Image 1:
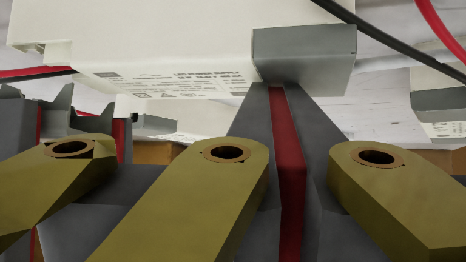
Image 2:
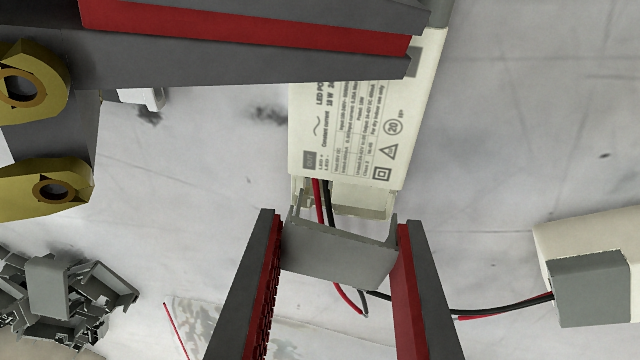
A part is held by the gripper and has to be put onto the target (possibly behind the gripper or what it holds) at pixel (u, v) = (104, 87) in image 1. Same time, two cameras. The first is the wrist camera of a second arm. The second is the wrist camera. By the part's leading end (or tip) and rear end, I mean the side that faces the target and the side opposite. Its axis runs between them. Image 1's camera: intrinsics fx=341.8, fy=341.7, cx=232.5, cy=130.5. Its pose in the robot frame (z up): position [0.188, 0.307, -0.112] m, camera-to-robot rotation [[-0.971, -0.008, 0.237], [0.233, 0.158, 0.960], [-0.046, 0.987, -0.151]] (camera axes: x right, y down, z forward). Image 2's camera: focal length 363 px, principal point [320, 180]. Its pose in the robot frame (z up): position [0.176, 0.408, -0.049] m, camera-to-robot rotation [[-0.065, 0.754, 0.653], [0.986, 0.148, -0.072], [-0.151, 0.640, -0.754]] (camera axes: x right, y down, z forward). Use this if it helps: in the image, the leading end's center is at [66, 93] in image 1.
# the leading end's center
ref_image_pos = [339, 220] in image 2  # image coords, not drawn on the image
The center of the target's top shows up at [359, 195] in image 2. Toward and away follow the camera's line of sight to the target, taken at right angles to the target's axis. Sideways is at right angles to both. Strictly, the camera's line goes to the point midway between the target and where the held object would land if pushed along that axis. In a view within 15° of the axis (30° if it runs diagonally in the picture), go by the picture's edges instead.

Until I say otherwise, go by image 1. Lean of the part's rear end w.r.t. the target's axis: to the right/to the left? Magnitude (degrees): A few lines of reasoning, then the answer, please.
Leading end at [66, 93]
10 mm back along its center line: [64, 121]
If it were straight, that would be at [63, 120]
The difference has a component of 1.4 px to the right
At about 3.17 px/mm, that's 1.4 / 3.17 = 0.4 mm
Its rear end leans asin(0.4 / 10) = 2° that way, so its leading end points to the left
So: Right, 2 degrees
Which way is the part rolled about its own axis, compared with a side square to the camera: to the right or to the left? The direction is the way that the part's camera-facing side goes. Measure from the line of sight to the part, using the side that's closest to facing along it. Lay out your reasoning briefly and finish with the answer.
Across its leading end, its midline runs from [36, 92] to [97, 93]
Square to the camera, that would run from [31, 89] to [99, 96]
So it's rolled about 28° to the left
So: Left
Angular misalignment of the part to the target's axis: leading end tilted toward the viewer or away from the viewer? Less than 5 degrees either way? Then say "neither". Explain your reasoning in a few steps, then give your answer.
If it were straight, the part would be seen about 78° from end-on
It's seen about 81° from end-on
Its rear end leans 81 - 78 = 3° away from the viewer, so its leading end points toward the viewer
So: neither
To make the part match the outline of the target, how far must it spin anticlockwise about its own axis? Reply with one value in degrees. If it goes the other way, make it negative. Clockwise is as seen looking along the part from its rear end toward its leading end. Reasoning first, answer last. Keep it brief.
Across its leading end, its midline runs from [36, 92] to [97, 93]
Matched to the target, that would run from [41, 93] to [93, 92]
So it's rolled about 12° clockwise
So: 12
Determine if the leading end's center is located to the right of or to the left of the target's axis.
Left
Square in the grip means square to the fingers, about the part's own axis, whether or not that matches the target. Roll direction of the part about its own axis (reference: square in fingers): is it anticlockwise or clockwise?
Clockwise
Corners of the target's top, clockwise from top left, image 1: [69, 79], [103, 78], [134, 93], [104, 94]
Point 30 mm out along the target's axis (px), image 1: [95, 169]
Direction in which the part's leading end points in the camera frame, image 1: [0.03, -1.00, 0.08]
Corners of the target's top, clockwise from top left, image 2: [333, 177], [391, 186], [384, 212], [330, 203]
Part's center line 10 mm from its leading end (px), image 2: [338, 241]
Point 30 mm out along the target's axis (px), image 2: [352, 263]
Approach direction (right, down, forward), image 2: [0.15, -0.64, 0.75]
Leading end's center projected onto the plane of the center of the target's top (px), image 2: [340, 213]
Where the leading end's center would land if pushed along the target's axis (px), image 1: [67, 83]
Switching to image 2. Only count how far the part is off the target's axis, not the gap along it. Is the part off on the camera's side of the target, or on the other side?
the other side
